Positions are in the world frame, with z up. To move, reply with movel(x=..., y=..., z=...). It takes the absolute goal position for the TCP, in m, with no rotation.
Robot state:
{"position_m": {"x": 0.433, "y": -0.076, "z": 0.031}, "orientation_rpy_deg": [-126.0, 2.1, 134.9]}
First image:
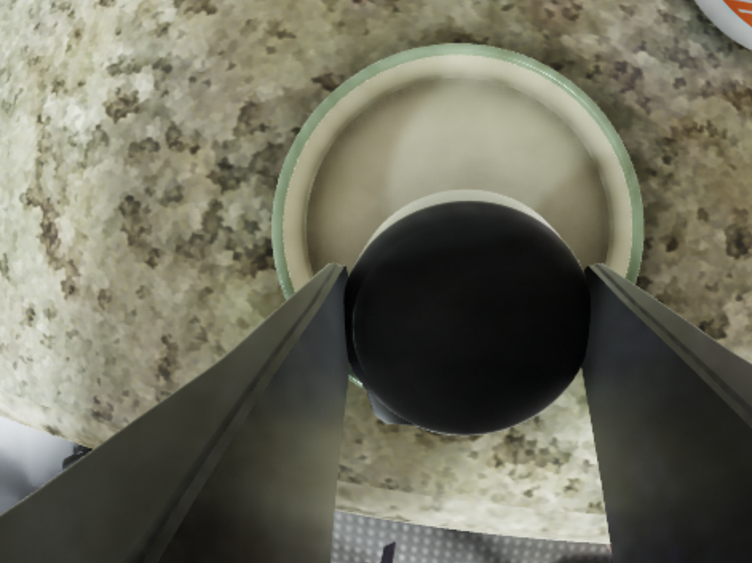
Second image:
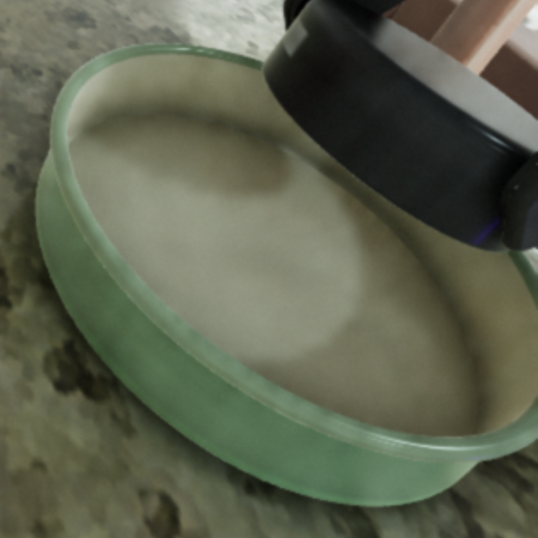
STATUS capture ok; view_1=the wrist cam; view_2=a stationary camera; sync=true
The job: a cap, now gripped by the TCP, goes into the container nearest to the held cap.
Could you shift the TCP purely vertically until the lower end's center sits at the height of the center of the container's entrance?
movel(x=0.433, y=-0.076, z=0.024)

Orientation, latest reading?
[-126.0, 2.1, 134.9]

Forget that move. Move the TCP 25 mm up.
movel(x=0.433, y=-0.076, z=0.056)
